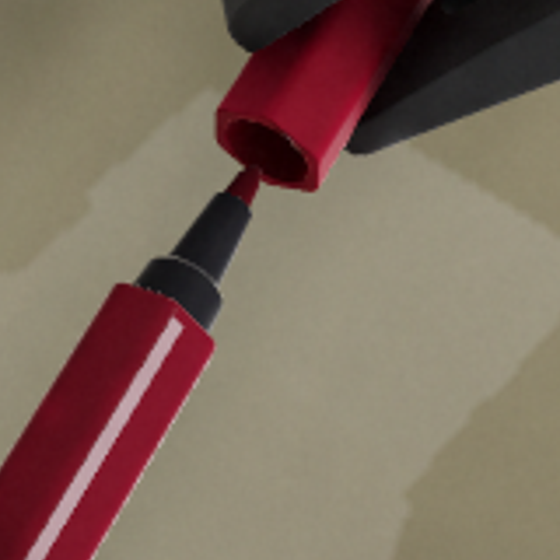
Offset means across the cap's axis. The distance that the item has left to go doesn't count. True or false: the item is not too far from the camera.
True
